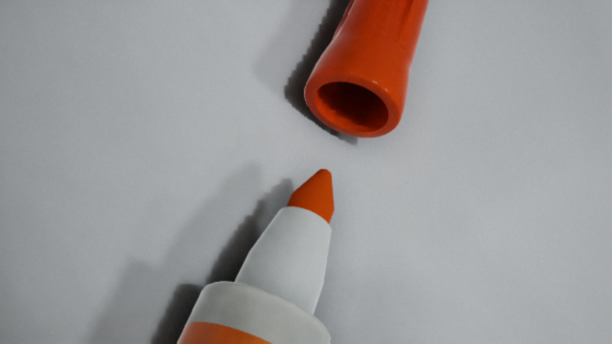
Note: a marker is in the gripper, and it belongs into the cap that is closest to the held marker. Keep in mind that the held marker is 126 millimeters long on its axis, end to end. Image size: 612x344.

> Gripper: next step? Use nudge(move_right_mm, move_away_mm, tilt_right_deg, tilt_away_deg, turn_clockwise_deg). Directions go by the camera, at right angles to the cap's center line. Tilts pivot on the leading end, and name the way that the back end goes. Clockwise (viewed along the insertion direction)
nudge(0.2, 1.7, 2, 0, 0)

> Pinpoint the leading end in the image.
(326, 169)

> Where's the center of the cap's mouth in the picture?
(351, 107)

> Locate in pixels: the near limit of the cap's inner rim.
(359, 85)

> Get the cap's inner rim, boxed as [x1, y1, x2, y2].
[314, 82, 388, 132]

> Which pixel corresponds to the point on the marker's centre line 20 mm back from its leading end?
(272, 301)

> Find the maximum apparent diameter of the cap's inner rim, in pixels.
76 px

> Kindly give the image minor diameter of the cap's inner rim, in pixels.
45 px

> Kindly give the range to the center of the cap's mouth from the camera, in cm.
10.1 cm

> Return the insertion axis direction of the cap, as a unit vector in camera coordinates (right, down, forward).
[0.32, -0.81, 0.50]

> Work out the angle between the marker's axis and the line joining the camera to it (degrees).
59.2°

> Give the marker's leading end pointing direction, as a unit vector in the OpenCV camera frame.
[0.34, -0.80, 0.50]

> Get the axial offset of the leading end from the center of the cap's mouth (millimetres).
12 mm

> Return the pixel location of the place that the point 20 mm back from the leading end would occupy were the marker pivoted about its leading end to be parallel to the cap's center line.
(276, 303)

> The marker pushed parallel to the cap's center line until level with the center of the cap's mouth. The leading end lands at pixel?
(352, 101)

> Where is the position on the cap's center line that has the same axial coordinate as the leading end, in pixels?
(325, 175)

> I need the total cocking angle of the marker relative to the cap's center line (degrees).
1.6°
